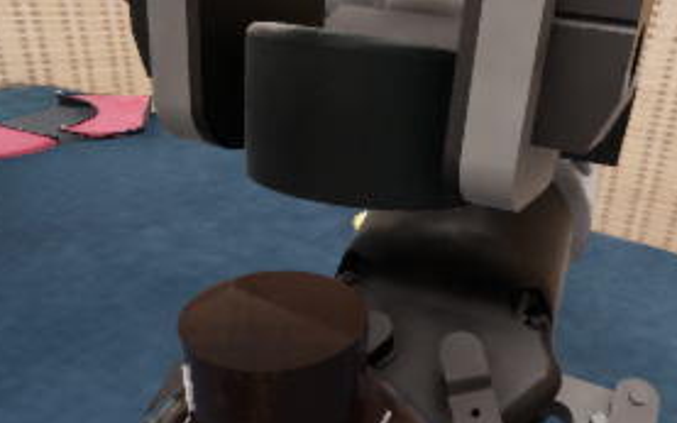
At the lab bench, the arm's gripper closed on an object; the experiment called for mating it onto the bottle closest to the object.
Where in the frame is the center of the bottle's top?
[277, 313]
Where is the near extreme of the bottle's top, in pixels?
[270, 371]
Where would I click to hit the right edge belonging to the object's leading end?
[482, 187]
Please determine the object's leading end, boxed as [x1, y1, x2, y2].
[245, 154, 486, 212]
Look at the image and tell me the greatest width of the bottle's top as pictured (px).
192 px
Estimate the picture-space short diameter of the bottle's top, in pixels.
101 px
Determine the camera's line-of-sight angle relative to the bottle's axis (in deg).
57°
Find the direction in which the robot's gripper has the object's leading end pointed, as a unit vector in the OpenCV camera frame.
[-0.13, 0.94, 0.32]
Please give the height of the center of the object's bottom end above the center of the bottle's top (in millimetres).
19.6 mm
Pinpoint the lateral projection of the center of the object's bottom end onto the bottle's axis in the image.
[269, 172]
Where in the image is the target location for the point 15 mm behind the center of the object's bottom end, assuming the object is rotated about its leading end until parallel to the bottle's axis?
[373, 46]
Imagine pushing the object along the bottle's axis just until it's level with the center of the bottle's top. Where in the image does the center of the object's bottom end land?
[366, 316]
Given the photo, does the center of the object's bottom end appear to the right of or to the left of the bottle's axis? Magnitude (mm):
Right, 11.6 mm
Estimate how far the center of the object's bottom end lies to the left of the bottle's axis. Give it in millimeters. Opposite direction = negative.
-11.6
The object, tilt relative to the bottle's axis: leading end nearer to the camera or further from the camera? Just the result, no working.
Nearer
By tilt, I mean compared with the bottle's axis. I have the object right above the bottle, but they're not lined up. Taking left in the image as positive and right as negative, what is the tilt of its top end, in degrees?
-4°
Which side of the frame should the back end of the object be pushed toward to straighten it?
Left
